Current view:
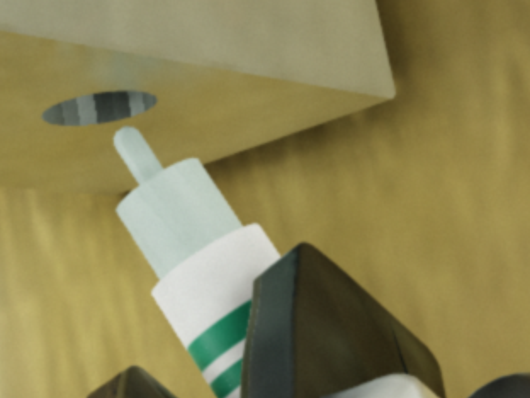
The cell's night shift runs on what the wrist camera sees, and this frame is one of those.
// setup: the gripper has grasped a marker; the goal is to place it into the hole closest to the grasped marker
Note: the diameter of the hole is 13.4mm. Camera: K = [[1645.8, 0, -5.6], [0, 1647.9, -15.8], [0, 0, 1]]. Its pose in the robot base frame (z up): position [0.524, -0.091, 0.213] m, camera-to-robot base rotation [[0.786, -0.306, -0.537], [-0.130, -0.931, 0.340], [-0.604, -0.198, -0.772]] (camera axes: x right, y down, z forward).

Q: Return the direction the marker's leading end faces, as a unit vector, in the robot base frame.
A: [-0.35, 0.92, 0.18]
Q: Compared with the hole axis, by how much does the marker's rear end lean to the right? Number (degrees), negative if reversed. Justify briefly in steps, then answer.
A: Leading end at [120, 128]
20 mm back along its center line: [216, 277]
If it were straight, that would be at [148, 303]
The difference has a component of 71.6 px to the right
At about 9.09 px/mm, that's 71.6 / 9.09 = 7.9 mm
Its rear end leans asin(7.9 / 20) = 23° that way, so its leading end points to the left
Final answer: 23
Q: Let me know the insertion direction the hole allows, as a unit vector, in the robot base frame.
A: [0.00, 1.00, 0.00]
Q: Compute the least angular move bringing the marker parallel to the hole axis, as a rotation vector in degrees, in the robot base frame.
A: [-11, 0, -21]
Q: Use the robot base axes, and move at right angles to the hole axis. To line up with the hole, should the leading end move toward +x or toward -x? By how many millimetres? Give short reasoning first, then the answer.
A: Move to the right ≈ -2.0 mm, along [0.85, 0.00, -0.52]
Move further from the camera ≈ 0.4 mm, along [-0.52, 0.00, -0.85]
x: -2.0 × 0.85 + 0.4 × -0.52 = -1.9 mm
Final answer: 1.9 mm -x
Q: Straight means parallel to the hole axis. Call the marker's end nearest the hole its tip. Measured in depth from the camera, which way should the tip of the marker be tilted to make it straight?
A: Toward the camera
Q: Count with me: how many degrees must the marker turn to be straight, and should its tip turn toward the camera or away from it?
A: 2 degrees, toward the camera.
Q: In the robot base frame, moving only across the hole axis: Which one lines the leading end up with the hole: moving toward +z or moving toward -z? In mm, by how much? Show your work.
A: Move to the right ≈ -2.0 mm, along [0.85, 0.00, -0.52]
Move further from the camera ≈ 0.4 mm, along [-0.52, 0.00, -0.85]
z: -2.0 × -0.52 + 0.4 × -0.85 = 0.7 mm
Final answer: 0.7 mm +z
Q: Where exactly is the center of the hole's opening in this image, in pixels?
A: [99, 108]
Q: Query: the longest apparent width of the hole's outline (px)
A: 116
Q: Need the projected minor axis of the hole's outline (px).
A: 30
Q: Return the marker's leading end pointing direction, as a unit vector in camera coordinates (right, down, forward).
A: [-0.50, -0.78, 0.36]
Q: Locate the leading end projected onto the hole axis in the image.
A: [103, 132]
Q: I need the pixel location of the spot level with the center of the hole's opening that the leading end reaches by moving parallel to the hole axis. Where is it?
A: [116, 105]
